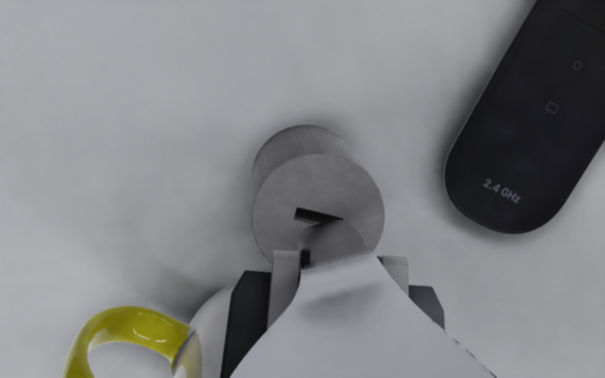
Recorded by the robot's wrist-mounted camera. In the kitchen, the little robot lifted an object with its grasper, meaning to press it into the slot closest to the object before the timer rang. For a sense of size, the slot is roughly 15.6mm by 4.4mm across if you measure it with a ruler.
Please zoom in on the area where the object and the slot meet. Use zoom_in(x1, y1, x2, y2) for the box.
zoom_in(200, 170, 390, 360)
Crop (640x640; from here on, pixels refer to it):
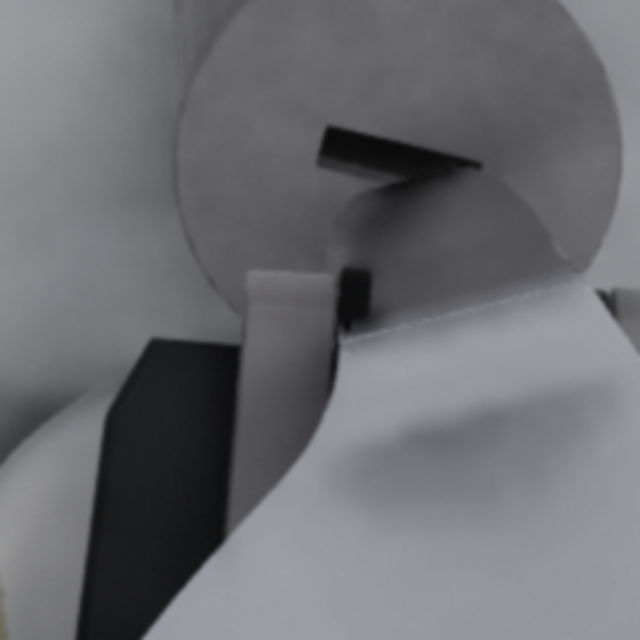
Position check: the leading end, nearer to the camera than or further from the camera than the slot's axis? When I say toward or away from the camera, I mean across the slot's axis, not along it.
further
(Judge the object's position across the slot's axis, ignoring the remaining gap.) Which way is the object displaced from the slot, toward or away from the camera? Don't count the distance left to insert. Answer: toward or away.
away
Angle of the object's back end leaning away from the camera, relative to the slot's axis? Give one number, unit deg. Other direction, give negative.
-14
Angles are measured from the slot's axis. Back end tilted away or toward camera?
toward
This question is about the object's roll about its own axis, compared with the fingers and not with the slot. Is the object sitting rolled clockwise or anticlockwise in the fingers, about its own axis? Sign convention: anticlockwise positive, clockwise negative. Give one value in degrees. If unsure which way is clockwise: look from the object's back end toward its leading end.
19
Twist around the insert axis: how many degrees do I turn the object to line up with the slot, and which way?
29°, clockwise
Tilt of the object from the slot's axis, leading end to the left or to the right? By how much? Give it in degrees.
0°
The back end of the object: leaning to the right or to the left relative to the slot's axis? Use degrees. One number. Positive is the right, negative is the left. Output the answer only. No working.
0
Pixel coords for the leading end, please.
(411, 197)
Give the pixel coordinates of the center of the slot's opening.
(399, 164)
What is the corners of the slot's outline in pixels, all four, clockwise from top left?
(326, 124), (483, 162), (471, 204), (314, 166)
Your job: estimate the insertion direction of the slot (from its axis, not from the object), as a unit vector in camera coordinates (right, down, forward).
[-0.07, -0.24, 0.97]
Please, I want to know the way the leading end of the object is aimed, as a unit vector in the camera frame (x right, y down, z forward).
[0.01, -0.01, 1.00]
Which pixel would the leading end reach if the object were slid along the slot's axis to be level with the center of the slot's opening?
(410, 192)
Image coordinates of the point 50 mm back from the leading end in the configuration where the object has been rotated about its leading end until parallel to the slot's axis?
(475, 390)
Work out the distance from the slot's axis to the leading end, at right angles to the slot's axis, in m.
0.0030 m
